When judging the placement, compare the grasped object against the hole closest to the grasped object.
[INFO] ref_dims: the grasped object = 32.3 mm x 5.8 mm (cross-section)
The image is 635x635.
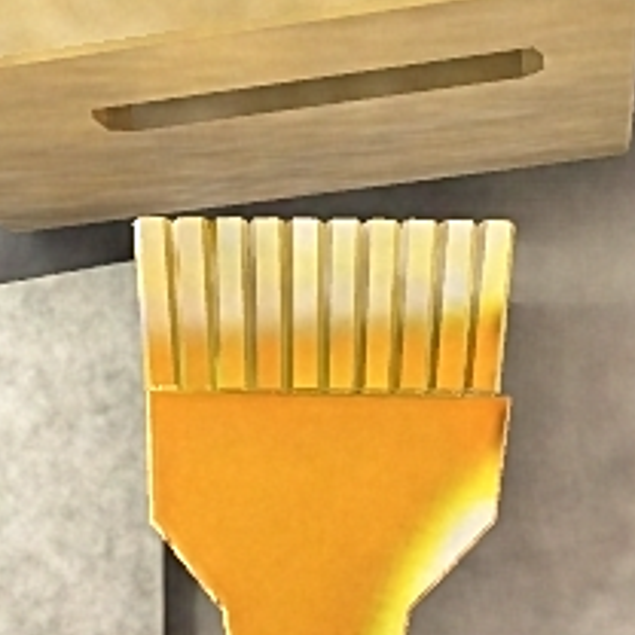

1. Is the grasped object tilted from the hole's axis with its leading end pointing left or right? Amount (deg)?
right, 6°
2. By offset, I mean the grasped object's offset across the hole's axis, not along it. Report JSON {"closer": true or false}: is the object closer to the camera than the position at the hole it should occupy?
{"closer": false}
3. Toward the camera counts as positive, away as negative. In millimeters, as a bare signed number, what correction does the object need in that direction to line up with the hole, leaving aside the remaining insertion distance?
9.3
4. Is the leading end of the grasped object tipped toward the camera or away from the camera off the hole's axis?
away
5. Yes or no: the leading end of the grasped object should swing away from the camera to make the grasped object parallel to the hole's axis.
no
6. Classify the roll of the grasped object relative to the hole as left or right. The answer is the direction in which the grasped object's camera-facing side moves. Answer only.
right
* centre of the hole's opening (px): (316, 92)
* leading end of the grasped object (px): (323, 224)
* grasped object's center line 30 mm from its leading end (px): (319, 577)
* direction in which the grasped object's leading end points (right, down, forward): [0.01, -1.00, -0.07]
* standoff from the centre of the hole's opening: 8.8 mm
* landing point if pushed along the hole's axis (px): (314, 118)
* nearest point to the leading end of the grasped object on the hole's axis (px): (325, 204)
